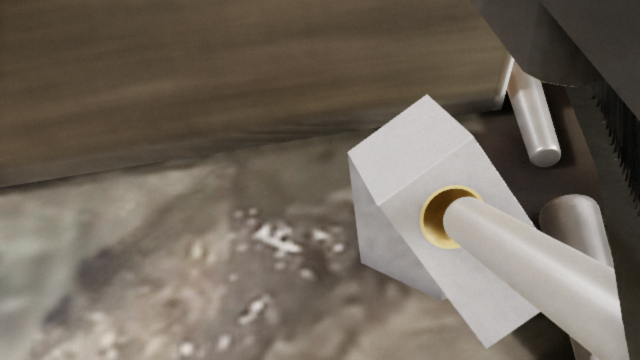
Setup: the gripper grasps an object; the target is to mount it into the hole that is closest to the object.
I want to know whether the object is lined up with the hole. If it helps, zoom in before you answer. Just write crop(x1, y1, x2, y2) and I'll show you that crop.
crop(350, 80, 590, 320)
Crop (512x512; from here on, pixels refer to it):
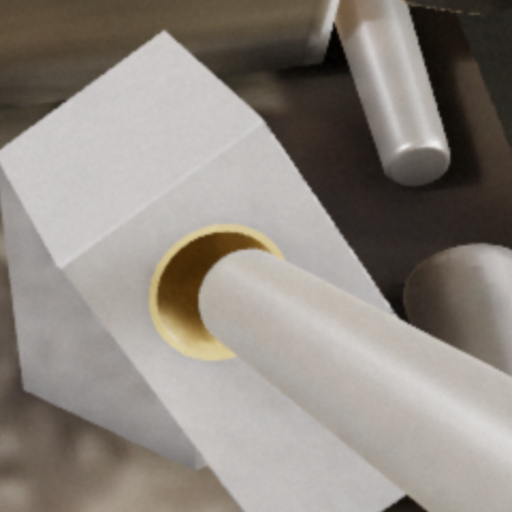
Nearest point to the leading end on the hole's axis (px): (245, 325)
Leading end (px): (241, 294)
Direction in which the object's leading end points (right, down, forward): [-0.26, -0.23, 0.94]
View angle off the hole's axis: 27°
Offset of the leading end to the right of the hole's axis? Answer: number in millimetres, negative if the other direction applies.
-0.6
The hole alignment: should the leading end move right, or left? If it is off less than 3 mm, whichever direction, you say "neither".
neither
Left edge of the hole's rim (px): (156, 296)
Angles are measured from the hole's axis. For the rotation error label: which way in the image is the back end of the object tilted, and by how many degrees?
Right, 8°
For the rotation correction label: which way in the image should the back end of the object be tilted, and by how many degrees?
Left, 8°
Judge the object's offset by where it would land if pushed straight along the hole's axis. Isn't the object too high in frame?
Yes
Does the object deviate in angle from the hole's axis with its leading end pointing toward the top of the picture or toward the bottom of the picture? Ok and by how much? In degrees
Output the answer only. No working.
Down, 5°
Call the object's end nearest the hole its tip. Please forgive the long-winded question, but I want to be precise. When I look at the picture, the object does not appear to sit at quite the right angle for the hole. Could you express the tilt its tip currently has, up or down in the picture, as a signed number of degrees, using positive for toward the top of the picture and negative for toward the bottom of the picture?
-5°
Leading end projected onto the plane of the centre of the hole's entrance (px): (216, 263)
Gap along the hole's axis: 9.5 mm
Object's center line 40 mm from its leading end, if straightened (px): (379, 466)
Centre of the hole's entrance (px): (220, 293)
